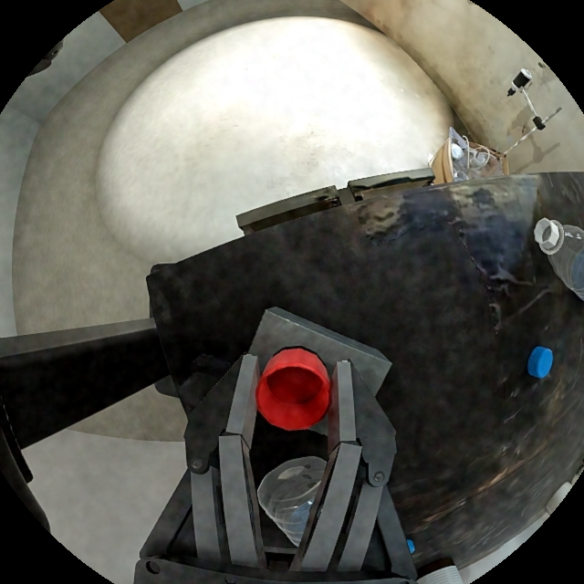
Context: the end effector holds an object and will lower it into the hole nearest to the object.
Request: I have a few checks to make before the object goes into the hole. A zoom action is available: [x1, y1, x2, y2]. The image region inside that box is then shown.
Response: [200, 300, 330, 430]
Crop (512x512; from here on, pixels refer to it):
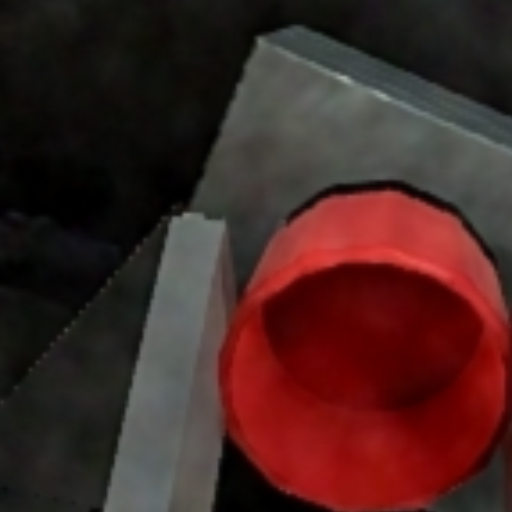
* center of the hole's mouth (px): [376, 300]
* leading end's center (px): [374, 307]
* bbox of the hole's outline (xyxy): [253, 179, 502, 410]
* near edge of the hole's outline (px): [409, 183]
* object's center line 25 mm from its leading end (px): [369, 377]
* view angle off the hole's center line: 20.7°
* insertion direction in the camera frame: [0.11, 0.01, 0.99]
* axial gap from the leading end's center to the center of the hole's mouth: 3.1 mm
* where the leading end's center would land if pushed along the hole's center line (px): [377, 300]
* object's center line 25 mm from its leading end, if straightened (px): [354, 379]
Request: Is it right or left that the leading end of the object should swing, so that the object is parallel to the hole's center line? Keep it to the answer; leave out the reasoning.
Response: right
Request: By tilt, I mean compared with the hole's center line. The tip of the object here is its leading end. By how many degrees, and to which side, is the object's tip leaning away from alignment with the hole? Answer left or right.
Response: 3.9 degrees, left
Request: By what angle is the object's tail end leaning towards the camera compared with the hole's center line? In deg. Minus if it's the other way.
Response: 1.7
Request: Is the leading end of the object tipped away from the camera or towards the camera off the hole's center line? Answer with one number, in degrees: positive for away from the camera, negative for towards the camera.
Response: 1.7
